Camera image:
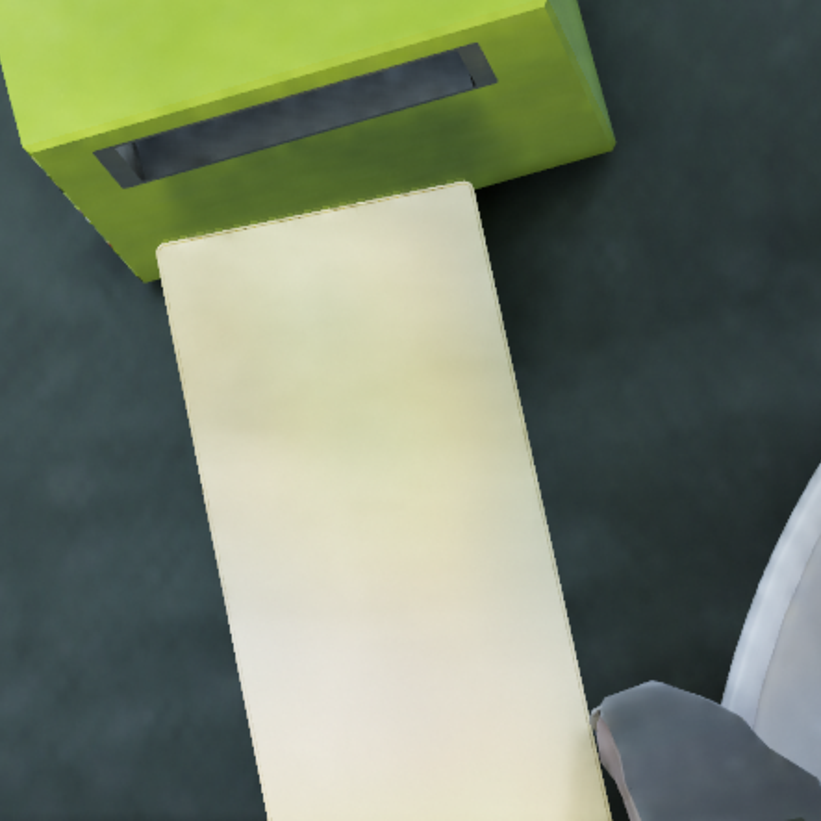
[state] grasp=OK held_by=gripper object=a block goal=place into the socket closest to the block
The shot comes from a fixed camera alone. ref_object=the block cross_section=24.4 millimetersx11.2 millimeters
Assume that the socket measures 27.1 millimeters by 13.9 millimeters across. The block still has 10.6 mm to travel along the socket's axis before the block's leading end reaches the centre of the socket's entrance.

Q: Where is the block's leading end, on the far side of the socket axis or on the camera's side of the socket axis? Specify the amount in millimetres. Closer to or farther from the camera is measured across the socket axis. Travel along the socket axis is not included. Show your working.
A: Leading end at [318, 241], socket at [297, 116]
Gap along the axis ≈ 10.6 mm
Pushed straight in, it lands at [283, 110]
Its miss has a component of 9.9 px towards the camera
Scale that way ≈ 2.88 px/mm
Offset = 9.9 / 2.88 = 3.4 mm
So: camera's side, 3.4 mm
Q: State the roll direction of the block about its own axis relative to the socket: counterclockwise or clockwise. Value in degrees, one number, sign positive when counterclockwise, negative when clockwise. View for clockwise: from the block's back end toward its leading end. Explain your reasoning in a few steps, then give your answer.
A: Across its leading end, its midline runs from [161, 274] to [476, 209]
Matched to the socket, that would run from [164, 280] to [474, 202]
So it's rolled about 6° clockwise
So: -6
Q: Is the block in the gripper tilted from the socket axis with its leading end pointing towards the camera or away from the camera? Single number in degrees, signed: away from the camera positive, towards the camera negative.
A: 13
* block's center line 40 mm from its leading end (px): [419, 723]
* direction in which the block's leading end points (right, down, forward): [-0.17, -0.89, 0.42]
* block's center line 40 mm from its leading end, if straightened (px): [453, 746]
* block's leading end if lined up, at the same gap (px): [332, 247]
